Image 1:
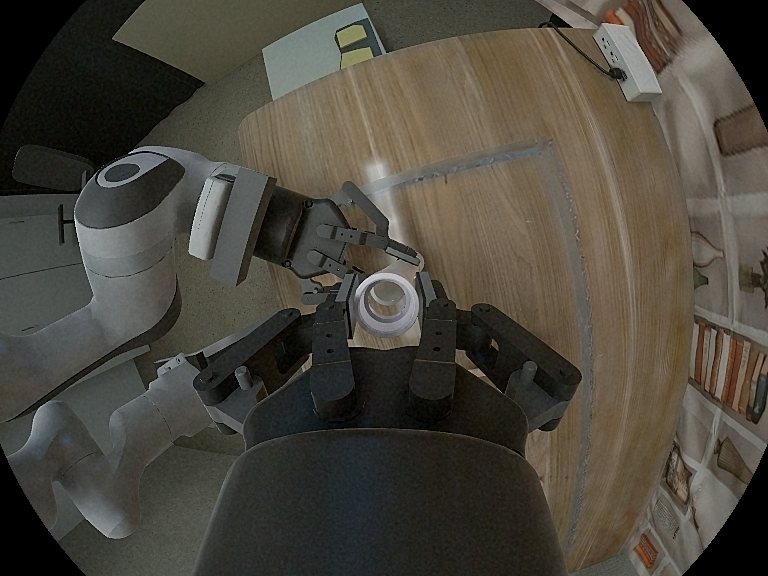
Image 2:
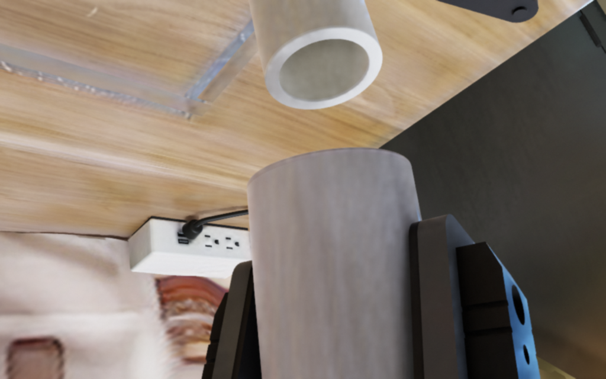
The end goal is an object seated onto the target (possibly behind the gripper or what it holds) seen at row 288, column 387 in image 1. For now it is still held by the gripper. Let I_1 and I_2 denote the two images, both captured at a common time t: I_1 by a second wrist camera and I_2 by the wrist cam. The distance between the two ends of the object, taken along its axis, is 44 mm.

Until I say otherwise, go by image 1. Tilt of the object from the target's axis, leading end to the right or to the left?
left
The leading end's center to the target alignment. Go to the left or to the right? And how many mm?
5.1 mm left
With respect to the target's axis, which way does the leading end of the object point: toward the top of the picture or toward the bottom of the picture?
down
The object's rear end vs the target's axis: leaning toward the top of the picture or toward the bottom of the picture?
up
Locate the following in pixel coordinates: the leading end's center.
[388, 295]
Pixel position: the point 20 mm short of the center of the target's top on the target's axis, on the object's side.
[381, 293]
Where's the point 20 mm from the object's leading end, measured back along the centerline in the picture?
[387, 299]
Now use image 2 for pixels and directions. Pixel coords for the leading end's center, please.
[328, 178]
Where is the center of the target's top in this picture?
[324, 73]
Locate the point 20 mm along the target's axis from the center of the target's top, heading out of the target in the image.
[344, 149]
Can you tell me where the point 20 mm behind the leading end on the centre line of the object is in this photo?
[341, 275]
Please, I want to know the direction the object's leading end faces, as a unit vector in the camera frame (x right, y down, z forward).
[-0.11, -0.95, 0.30]
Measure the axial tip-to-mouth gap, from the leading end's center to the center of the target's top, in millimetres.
24.7
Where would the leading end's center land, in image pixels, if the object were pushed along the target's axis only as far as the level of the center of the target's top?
[305, 84]
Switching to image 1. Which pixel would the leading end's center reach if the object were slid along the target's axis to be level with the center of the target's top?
[393, 288]
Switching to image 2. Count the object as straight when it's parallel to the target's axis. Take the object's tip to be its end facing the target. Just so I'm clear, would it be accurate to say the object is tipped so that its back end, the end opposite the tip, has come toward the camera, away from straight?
No
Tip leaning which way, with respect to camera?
Toward the camera.
